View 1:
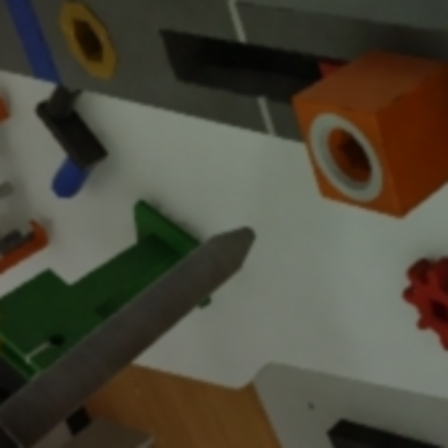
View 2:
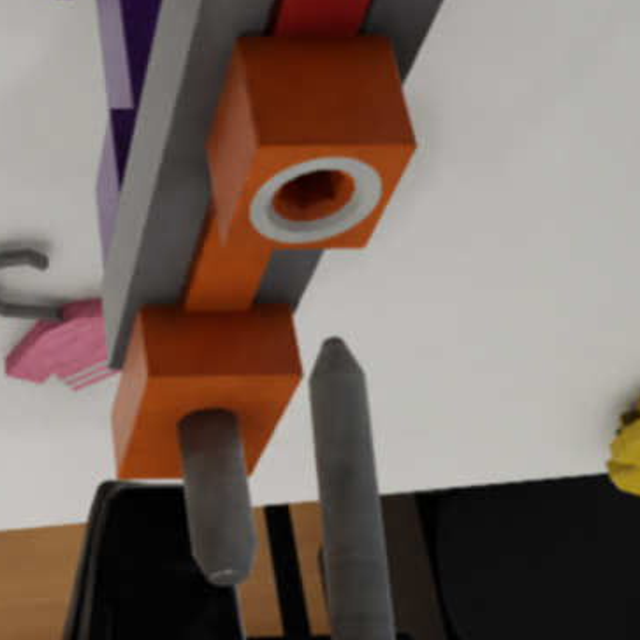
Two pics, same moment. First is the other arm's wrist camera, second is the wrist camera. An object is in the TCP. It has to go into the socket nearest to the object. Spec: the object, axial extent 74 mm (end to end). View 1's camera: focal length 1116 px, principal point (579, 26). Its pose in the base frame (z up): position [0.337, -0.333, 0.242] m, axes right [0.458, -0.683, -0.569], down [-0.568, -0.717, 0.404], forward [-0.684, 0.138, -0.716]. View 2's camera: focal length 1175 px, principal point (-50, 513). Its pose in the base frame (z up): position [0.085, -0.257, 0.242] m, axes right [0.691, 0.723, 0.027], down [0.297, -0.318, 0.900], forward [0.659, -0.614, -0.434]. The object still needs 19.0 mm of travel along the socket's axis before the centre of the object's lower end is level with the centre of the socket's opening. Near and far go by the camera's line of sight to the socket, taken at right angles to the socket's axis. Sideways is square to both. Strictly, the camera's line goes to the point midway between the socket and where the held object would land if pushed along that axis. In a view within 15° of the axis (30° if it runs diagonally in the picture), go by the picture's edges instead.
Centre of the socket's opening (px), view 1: (345, 158)
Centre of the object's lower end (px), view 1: (251, 231)
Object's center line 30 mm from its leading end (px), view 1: (69, 382)
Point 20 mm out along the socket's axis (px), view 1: (240, 229)
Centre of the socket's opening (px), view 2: (314, 202)
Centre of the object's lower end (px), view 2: (332, 340)
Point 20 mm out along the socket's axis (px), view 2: (344, 344)
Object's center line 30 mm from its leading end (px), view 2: (359, 596)
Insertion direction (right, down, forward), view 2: [-0.03, -0.90, 0.43]
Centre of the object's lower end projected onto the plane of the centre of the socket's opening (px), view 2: (305, 205)
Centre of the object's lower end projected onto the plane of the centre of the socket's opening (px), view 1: (349, 164)
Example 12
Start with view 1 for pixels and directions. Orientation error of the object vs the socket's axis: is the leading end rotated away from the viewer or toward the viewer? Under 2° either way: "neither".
neither
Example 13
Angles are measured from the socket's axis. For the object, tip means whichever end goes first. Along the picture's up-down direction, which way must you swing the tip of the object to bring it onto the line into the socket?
Downward
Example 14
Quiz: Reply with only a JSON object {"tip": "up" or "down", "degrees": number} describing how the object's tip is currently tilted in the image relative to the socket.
{"tip": "up", "degrees": 5}
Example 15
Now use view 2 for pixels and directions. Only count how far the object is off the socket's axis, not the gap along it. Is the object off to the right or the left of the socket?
It's off to the left.
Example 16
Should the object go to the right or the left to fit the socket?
It should go to the right.
